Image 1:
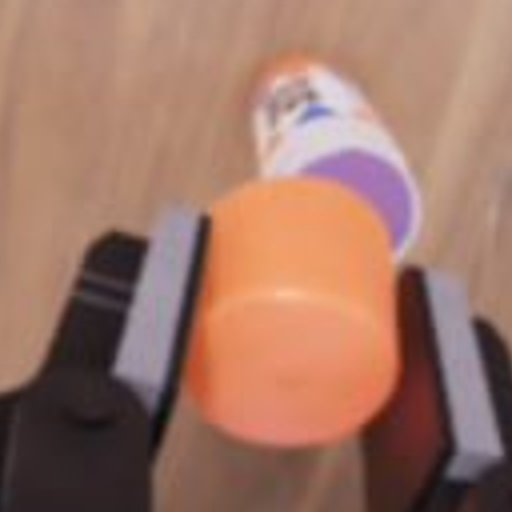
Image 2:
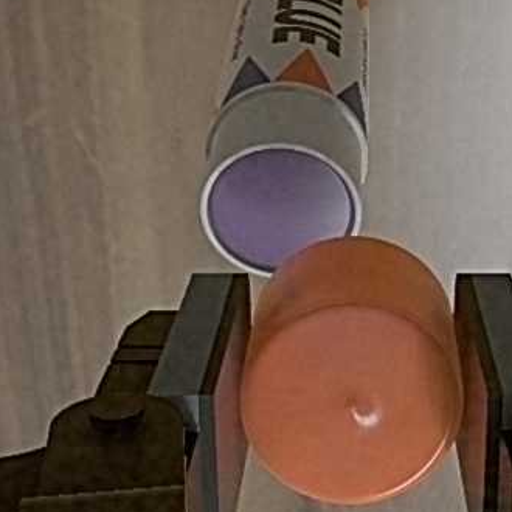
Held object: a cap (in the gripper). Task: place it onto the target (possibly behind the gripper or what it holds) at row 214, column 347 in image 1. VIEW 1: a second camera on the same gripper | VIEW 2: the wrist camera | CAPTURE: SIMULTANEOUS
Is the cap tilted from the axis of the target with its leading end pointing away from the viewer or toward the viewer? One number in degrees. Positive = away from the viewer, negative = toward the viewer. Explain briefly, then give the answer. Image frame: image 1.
Leading end at (292, 256)
20 mm back along its center line: (288, 350)
If it were straight, that would be at (303, 311)
The difference has a component of 36.6 px away from the viewer
At about 7.38 px/mm, that's 36.6 / 7.38 = 5.0 mm
Its tail end leans asin(5.0 / 20) = 14° that way, so its leading end points toward the viewer
Final answer: -14

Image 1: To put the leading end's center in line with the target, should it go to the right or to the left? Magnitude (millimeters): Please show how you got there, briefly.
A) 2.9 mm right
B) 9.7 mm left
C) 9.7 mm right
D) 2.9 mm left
Leading end at (292, 256), target at (347, 214)
Gap along the axis ≈ 29.5 mm
Pushed straight on, it lands at (281, 197)
Its miss has a component of 58.1 px to the left
Scale that way ≈ 6.01 px/mm
Offset = 58.1 / 6.01 = 9.7 mm
Final answer: C

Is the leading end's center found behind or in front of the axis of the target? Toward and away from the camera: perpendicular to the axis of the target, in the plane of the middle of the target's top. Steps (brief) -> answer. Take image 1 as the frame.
Image 1: leading end at (292, 256), target at (347, 214)
Image 2: leading end at (353, 331), target at (281, 213)
Let g be the gap along the axis, d the offset away from image 1's camera, and s the offset to the right in image 1
s ≈ -9.7 mm
In image 1 it looks 2.6 mm out along the axis: 0.32 g + 0.94 d + 0.08 s = 2.6
In image 2 it looks 14.8 mm out along the axis: 0.54 g - 0.65 d + 0.53 s = 14.8
Solving: g = 29.3 mm, d = -6.4 mm
Final answer: In front

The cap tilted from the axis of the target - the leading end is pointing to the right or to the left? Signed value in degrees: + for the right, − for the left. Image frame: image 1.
9
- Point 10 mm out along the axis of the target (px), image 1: (354, 233)
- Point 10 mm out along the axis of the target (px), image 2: (277, 249)
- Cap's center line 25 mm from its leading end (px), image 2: (351, 407)
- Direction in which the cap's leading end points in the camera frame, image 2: [-0.04, -0.29, 0.96]
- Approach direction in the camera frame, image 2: [-0.03, -0.56, 0.83]
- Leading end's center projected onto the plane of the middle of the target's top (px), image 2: (356, 215)

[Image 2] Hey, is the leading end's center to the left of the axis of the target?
No

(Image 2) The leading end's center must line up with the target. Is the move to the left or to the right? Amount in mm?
Left, 11.5 mm
